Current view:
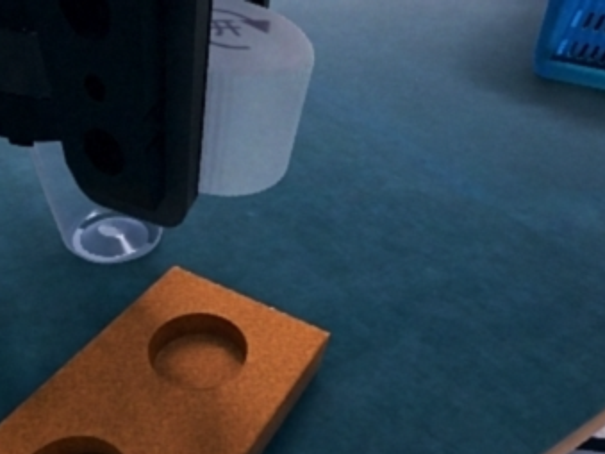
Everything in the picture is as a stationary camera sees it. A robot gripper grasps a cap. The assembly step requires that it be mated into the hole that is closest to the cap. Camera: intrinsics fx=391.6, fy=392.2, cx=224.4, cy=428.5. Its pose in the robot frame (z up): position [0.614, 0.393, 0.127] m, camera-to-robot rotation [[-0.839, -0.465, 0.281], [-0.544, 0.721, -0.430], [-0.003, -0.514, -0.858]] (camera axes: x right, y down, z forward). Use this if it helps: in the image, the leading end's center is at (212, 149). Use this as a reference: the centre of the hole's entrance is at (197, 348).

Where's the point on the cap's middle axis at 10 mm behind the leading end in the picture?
(218, 90)
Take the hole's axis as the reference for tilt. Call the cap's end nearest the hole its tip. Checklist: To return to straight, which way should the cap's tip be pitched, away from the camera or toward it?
The tip should be pitched 4° toward the camera.
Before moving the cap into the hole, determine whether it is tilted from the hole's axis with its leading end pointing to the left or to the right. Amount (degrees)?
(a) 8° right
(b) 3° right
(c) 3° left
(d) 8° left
d
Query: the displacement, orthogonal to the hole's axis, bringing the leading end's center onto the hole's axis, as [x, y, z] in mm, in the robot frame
[10.1, -1.7, 0.0]
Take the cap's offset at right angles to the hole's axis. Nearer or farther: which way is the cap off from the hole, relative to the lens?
Nearer
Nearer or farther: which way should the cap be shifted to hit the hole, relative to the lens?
Farther
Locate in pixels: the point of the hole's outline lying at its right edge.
(247, 345)
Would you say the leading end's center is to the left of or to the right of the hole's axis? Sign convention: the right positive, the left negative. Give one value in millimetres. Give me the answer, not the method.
7
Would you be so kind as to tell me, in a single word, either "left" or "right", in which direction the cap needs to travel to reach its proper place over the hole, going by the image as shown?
left
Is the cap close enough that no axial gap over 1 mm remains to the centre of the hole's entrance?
no
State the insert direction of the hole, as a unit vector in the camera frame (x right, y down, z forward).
[0.00, 0.51, 0.86]
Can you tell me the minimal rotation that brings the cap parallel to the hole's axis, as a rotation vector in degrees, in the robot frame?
[-2, 8, 0]
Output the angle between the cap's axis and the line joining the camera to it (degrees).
63°
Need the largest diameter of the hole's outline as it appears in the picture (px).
100 px
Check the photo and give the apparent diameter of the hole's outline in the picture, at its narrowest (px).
75 px
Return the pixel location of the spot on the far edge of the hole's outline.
(196, 312)
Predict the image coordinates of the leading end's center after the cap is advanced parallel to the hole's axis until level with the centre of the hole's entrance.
(218, 362)
